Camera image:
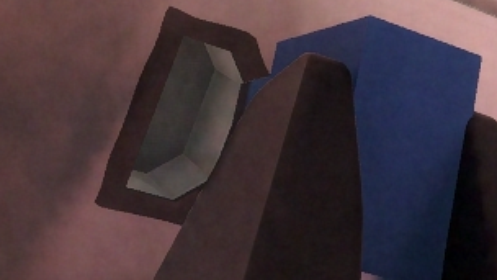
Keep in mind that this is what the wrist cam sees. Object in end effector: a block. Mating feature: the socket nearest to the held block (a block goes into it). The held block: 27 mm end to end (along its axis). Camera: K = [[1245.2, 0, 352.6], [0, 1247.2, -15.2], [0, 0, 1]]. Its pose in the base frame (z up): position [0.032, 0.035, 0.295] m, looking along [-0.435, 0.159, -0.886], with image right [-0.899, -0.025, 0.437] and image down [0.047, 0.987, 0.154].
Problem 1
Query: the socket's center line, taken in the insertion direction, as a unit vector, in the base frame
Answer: [0.00, 0.00, -1.00]
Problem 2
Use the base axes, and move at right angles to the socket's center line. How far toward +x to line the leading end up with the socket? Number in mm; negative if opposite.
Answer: 0.5
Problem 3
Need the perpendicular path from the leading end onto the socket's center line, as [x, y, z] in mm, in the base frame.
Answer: [0.5, -0.2, 0.0]
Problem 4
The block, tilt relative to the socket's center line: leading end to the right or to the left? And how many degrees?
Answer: 7 degrees left
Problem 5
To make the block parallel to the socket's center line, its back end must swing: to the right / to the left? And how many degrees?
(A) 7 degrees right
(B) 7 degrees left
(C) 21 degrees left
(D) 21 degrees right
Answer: B
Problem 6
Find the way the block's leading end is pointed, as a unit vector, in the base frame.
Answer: [0.12, 0.33, -0.94]
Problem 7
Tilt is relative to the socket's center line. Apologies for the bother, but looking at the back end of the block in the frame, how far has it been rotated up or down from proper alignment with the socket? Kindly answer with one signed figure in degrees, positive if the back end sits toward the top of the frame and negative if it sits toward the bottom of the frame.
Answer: +19°
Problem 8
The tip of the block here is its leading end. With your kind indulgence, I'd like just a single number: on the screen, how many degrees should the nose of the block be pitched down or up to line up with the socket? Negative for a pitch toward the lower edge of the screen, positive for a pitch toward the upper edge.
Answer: +19°
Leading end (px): (257, 172)
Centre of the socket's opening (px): (193, 123)
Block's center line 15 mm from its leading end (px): (333, 162)
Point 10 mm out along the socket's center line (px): (223, 147)
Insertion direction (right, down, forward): [-0.44, -0.15, 0.89]
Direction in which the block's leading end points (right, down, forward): [-0.52, 0.19, 0.83]
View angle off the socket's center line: 24 degrees
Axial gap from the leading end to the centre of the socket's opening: 18.8 mm
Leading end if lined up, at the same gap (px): (253, 170)
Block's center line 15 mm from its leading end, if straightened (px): (318, 219)
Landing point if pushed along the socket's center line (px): (197, 125)
